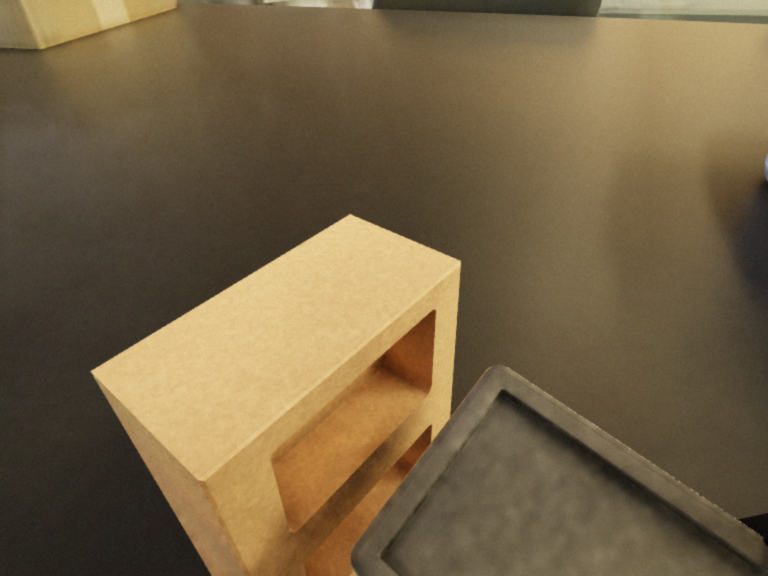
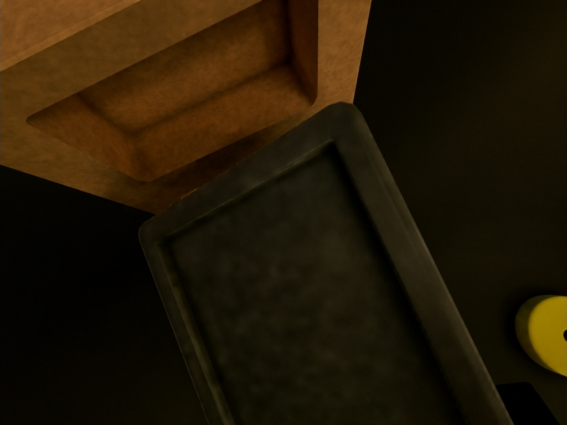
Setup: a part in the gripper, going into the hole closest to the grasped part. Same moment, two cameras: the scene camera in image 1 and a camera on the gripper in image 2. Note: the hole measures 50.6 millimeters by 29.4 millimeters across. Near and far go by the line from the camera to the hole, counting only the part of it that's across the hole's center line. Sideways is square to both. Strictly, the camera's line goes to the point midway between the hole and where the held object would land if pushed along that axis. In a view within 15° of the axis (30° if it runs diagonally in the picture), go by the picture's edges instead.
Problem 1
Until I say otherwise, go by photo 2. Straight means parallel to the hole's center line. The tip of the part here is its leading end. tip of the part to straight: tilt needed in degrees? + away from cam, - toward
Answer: +7.5°
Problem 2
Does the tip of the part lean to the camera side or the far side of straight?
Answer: It leans to the camera side, by 7.5°.
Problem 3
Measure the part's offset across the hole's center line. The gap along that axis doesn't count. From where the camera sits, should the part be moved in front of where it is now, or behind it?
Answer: in front
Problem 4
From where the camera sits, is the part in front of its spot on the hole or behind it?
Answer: behind
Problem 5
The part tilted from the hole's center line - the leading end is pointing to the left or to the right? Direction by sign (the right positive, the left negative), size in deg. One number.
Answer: -0.4
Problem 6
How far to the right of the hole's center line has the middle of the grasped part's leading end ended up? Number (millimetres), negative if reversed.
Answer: 4.4
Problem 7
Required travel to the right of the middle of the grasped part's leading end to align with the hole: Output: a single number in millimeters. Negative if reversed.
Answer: -4.4
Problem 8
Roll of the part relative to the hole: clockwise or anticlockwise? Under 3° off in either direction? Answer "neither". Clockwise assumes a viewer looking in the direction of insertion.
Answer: Anticlockwise
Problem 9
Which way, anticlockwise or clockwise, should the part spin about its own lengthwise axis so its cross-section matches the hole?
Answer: Clockwise
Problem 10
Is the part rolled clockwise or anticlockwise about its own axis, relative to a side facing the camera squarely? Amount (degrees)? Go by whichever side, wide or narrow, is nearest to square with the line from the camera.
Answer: Anticlockwise, 26.3°
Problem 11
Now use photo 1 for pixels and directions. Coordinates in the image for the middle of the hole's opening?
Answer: (367, 416)
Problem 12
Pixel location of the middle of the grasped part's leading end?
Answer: (429, 467)
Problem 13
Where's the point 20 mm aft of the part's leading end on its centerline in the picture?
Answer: (507, 530)
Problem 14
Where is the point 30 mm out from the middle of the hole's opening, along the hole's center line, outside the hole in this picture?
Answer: (484, 497)
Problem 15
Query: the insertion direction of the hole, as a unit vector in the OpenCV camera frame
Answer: [-0.76, -0.38, 0.52]
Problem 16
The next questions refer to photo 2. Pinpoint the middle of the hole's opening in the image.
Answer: (205, 109)
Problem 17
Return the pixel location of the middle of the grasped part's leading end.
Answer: (256, 180)
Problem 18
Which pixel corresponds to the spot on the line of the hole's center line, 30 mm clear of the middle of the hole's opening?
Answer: (258, 244)
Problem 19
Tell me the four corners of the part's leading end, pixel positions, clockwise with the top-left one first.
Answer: (131, 228), (344, 90), (367, 137), (217, 218)
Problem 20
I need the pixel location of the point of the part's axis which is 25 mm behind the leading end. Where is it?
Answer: (300, 286)
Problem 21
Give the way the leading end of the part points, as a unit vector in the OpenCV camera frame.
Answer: [-0.39, -0.91, 0.13]
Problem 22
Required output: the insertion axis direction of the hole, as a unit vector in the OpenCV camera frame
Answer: [-0.38, -0.89, 0.25]
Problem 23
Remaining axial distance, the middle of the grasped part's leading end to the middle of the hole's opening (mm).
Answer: 14.8 mm
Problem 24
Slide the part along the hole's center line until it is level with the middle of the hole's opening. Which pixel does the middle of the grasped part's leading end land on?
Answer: (234, 126)
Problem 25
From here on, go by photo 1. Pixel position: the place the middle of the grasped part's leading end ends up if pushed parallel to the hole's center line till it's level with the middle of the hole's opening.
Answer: (378, 431)
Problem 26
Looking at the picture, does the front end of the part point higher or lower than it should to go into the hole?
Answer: higher
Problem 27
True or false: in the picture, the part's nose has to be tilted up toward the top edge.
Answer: False
